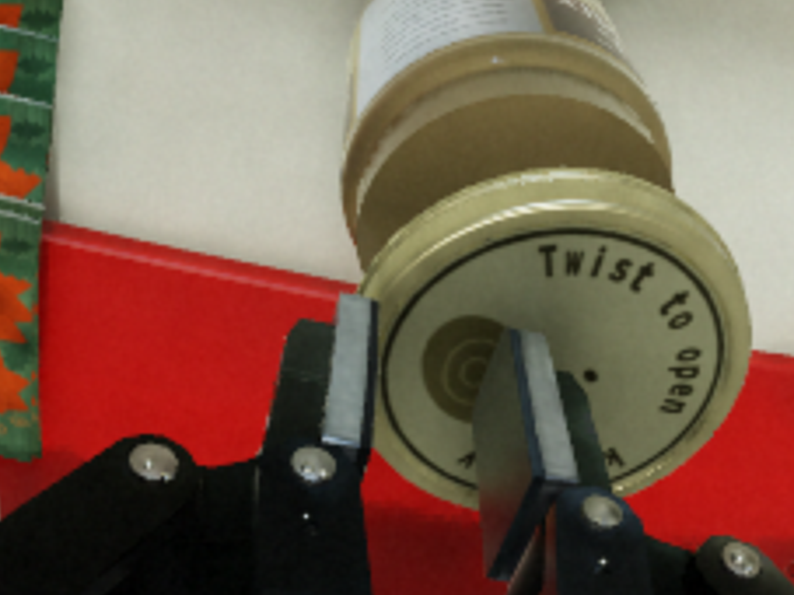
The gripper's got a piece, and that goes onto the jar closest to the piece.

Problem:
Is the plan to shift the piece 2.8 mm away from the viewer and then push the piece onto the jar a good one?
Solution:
No. That move goes the wrong way. Tilt the piece's tail end 6° away from the viewer, pivoting on its leading end. Move the piece 2.8 mm toward the viewer. Then guide it straight on.
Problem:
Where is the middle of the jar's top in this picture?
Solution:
(519, 238)
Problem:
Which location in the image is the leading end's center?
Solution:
(549, 348)
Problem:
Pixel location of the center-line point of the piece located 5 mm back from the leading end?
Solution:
(553, 366)
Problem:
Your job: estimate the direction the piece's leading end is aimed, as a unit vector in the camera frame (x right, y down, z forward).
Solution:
[-0.05, -0.43, 0.90]
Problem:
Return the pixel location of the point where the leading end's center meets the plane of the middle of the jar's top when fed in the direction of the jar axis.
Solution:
(527, 248)
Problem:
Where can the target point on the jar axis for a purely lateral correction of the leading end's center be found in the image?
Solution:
(540, 339)
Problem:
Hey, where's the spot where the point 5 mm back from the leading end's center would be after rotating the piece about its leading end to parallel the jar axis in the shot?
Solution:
(553, 368)
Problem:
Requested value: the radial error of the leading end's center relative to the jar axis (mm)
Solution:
3.0 mm
